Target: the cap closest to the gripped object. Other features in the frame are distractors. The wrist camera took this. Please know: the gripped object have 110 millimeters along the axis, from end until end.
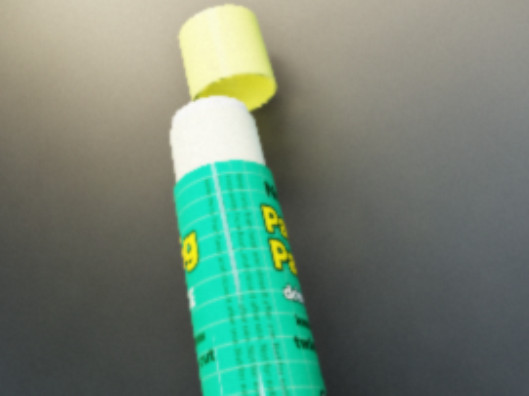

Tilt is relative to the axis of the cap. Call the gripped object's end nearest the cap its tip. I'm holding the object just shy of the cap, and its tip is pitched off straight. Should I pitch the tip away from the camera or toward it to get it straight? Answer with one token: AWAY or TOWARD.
TOWARD

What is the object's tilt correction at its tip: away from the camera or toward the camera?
The tip needs 7° toward the camera.

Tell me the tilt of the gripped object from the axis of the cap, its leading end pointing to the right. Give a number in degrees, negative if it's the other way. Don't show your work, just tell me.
1

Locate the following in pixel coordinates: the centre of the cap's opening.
(234, 96)

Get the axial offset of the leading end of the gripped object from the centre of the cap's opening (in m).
0.0153 m

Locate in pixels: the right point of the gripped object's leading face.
(248, 110)

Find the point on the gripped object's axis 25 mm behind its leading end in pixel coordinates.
(223, 186)

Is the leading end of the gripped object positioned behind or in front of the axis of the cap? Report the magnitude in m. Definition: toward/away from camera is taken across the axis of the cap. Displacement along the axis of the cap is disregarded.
in front, 0.0176 m

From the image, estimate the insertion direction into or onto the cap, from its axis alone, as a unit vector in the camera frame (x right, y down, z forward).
[-0.15, -0.89, 0.44]

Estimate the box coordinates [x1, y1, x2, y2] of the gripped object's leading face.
[171, 95, 248, 139]

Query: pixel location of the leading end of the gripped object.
(209, 118)

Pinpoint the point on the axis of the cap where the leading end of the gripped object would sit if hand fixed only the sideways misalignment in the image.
(244, 134)

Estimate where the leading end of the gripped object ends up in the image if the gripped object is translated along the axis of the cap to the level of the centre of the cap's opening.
(200, 78)

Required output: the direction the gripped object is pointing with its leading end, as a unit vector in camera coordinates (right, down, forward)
[-0.09, -0.84, 0.54]

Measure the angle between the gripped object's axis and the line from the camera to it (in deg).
56°

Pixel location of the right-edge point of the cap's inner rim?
(273, 86)
